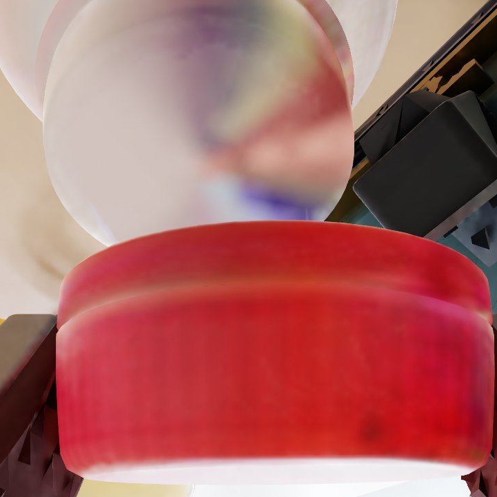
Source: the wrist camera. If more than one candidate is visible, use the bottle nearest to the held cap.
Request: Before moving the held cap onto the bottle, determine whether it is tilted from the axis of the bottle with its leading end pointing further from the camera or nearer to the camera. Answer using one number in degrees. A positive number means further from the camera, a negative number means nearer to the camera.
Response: -22
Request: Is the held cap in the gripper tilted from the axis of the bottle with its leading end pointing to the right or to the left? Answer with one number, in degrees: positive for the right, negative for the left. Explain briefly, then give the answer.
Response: Leading end at (274, 303)
10 mm back along its center line: (275, 402)
If it were straight, that would be at (286, 387)
The difference has a component of 10.4 px to the left
At about 10.59 px/mm, that's 10.4 / 10.59 = 1.0 mm
Its rear end leans asin(1.0 / 10) = 6° that way, so its leading end points to the right
Final answer: 6
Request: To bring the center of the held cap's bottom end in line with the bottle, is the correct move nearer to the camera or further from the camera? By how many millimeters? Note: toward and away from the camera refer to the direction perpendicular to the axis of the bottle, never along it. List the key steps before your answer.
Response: Leading end at (274, 303), bottle at (204, 168)
Gap along the axis ≈ 21.0 mm
Pushed straight on, it lands at (256, 165)
Its miss has a component of 2.1 px further from the camera
Scale that way ≈ 6.82 px/mm
Offset = 2.1 / 6.82 = 0.3 mm
Final answer: nearer, 0.3 mm
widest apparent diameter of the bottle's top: 314 px
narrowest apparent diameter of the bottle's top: 254 px
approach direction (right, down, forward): [-0.11, -0.81, 0.57]
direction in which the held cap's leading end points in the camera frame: [-0.01, -0.97, 0.23]
